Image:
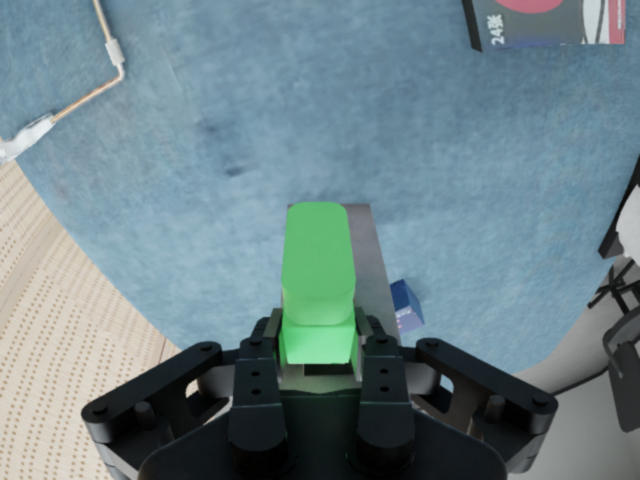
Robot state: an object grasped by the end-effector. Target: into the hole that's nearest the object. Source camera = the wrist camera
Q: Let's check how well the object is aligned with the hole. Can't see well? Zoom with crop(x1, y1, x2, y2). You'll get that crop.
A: crop(210, 150, 470, 410)
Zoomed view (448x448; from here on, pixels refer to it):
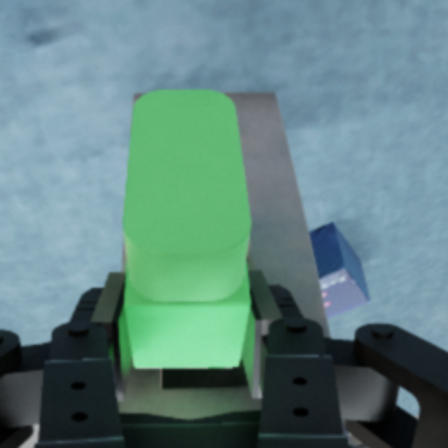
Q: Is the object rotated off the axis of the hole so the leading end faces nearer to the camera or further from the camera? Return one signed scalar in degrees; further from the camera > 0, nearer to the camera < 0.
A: -1.3
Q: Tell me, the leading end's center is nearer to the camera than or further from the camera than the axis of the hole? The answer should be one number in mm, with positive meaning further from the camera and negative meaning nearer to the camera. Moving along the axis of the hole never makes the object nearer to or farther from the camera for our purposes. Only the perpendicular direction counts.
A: 3.0
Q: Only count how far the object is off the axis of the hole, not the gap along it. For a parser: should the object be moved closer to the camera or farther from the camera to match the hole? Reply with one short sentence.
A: It should be moved closer to the camera.
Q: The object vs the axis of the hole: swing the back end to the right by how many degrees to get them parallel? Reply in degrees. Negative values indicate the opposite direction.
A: -0.3
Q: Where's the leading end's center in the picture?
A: (185, 283)
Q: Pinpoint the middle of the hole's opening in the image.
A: (209, 299)
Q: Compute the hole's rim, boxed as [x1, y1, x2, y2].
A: [160, 224, 267, 389]
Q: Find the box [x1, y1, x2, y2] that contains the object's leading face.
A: [133, 212, 240, 369]
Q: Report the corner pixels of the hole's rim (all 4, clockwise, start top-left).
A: (160, 226), (247, 224), (267, 385), (160, 389)
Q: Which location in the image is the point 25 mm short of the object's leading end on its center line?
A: (186, 235)
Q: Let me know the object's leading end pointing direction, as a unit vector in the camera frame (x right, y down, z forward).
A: [-0.02, 0.74, 0.67]
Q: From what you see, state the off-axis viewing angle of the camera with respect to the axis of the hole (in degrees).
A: 31.5
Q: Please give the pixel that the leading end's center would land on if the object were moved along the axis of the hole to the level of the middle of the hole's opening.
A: (185, 290)
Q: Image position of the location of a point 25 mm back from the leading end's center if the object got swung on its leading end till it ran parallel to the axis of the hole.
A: (185, 236)
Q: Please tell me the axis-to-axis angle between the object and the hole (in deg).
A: 1.4
